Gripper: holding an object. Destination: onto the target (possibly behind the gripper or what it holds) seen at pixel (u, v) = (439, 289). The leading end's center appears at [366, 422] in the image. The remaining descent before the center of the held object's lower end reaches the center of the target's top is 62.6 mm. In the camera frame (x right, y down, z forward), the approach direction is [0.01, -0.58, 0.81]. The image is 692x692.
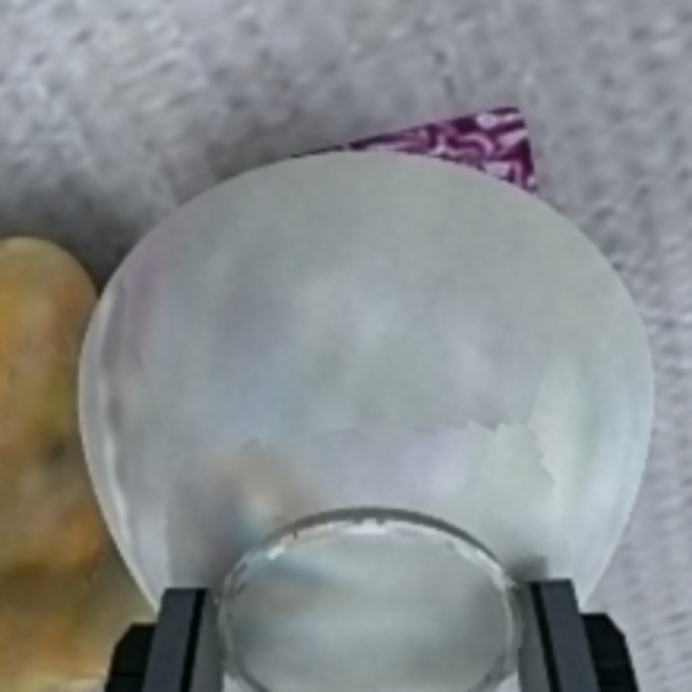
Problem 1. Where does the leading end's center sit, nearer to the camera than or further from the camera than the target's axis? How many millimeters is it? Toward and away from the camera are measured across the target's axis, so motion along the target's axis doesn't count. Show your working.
Leading end at [366, 422], target at [439, 289]
Gap along the axis ≈ 62.6 mm
Pushed straight on, it lands at [364, 277]
Its miss has a component of 18.0 px nearer to the camera
Scale that way ≈ 3.49 px/mm
Offset = 18.0 / 3.49 = 5.2 mm
So: Nearer, 5.2 mm
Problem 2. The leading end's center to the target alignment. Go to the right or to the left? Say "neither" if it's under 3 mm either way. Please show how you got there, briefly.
Leading end at [366, 422], target at [439, 289]
Gap along the axis ≈ 62.6 mm
Pushed straight on, it lands at [364, 277]
Its miss has a component of 73.9 px to the left
Scale that way ≈ 3.97 px/mm
Offset = 73.9 / 3.97 = 18.6 mm
So: Right
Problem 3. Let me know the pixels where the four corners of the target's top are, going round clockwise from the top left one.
[278, 159], [523, 103], [576, 404], [368, 447]
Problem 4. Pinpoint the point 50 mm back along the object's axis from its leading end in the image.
[368, 595]
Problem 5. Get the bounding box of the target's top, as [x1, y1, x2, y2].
[278, 103, 576, 447]
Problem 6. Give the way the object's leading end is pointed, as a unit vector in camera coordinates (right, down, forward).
[0.00, -0.56, 0.83]
